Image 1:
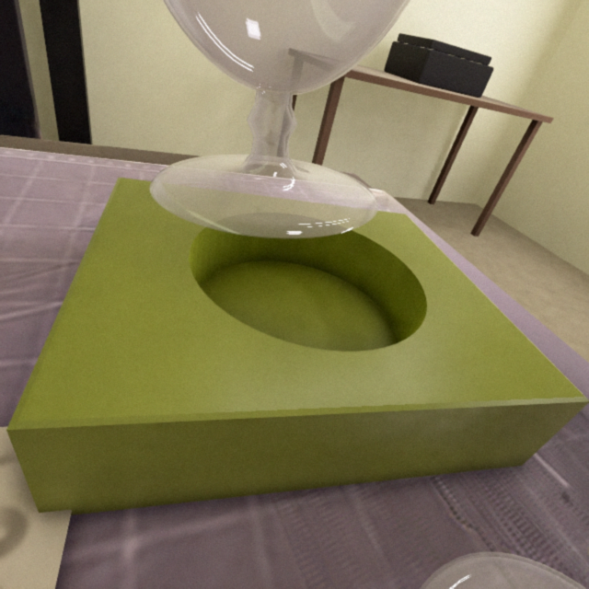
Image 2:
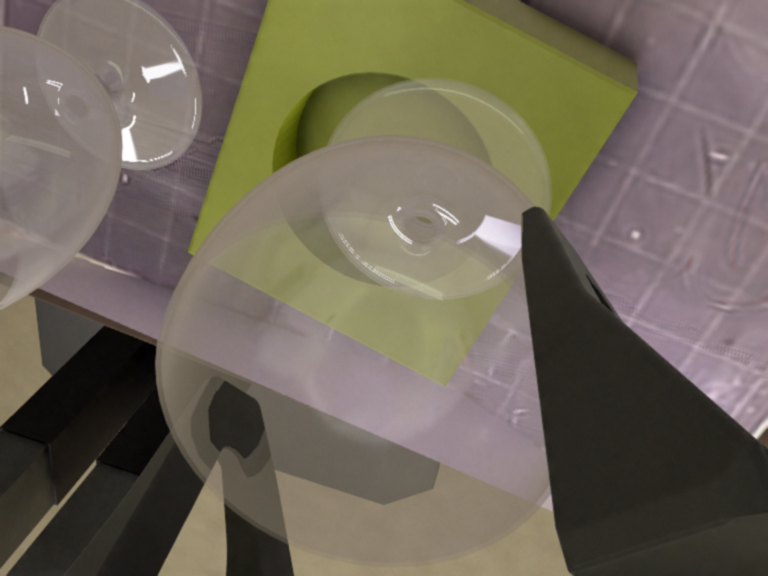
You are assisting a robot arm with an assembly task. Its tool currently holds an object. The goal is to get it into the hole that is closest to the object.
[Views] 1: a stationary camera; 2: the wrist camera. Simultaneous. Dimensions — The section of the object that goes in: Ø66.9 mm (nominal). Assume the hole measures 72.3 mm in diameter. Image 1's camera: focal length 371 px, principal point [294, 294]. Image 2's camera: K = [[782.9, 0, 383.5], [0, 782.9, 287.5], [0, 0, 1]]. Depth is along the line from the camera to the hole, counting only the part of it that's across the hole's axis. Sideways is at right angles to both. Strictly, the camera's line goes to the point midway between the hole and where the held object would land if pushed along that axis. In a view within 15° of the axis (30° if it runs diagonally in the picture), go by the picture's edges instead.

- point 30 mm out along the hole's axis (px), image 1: [339, 169]
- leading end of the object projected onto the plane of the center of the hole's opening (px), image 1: [259, 236]

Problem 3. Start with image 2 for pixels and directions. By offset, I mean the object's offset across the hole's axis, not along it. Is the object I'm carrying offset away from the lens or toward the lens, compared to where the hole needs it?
It's offset toward the lens.

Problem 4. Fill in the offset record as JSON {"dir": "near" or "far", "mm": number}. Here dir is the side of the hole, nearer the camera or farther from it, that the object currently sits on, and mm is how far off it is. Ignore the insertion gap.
{"dir": "near", "mm": 15.2}
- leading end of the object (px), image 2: [433, 194]
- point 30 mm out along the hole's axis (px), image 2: [352, 229]

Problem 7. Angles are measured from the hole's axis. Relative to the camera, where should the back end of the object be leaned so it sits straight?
Away from the camera

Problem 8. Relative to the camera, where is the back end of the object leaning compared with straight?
Toward the camera
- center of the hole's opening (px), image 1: [311, 265]
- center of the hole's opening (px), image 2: [380, 187]
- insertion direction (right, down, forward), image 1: [-0.21, 0.79, 0.57]
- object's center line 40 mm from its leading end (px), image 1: [277, 29]
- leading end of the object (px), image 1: [267, 190]
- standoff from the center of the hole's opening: 15.7 mm
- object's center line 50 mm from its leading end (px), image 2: [407, 269]
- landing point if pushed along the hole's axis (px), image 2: [443, 174]
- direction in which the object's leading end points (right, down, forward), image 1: [-0.10, 0.82, 0.56]

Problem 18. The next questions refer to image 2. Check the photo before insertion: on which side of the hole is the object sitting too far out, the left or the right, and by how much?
The right, 14.8 mm

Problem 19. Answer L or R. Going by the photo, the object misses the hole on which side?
R

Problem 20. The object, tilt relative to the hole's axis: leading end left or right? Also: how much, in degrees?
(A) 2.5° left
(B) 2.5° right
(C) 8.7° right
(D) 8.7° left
A
